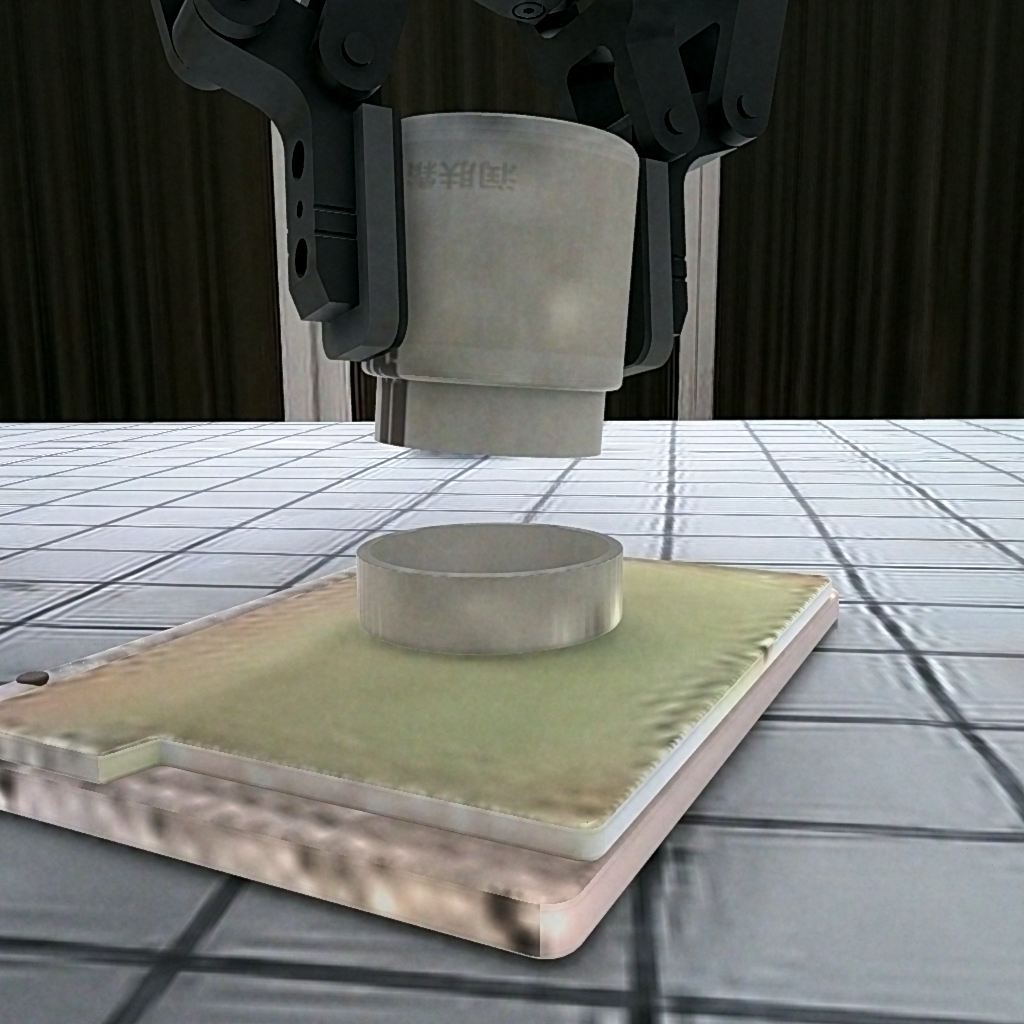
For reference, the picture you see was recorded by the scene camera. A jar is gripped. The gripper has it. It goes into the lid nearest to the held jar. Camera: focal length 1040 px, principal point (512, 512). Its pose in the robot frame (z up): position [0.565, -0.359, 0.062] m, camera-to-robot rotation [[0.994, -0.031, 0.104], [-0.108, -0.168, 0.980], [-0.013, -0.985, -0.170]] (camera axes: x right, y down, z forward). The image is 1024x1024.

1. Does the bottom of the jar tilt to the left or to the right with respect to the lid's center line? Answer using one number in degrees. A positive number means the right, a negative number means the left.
-4
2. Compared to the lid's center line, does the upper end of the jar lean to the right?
yes
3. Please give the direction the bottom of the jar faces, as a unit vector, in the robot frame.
[-0.08, -0.02, -1.00]
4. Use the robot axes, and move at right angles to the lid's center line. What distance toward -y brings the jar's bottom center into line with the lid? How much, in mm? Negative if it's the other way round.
11.5
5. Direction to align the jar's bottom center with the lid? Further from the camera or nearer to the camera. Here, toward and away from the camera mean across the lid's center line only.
nearer
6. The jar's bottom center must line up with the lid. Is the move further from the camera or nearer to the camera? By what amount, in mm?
11.5 mm nearer
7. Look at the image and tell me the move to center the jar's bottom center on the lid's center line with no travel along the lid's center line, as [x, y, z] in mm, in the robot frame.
[-0.9, -11.5, 0.0]
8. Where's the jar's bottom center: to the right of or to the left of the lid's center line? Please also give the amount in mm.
0.0 mm
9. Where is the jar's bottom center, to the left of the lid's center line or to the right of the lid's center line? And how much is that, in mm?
0.0 mm
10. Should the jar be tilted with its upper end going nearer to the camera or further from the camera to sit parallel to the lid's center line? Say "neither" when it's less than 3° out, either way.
neither
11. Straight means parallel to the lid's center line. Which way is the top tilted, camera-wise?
Away from the camera.
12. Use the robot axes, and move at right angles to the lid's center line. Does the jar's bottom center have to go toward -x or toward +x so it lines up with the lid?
-x
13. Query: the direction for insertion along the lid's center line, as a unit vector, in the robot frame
[0.00, 0.00, -1.00]
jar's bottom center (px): (487, 445)
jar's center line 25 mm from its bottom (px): (496, 308)
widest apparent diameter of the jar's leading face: 227 px
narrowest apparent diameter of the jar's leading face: 18 px
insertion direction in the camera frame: [0.01, 0.99, 0.17]
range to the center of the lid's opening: 18.4 cm
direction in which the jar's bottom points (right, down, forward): [-0.06, 0.99, 0.14]
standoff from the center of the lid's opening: 16.6 mm
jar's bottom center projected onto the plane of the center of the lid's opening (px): (489, 533)
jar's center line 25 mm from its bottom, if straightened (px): (485, 307)
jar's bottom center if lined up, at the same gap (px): (488, 452)
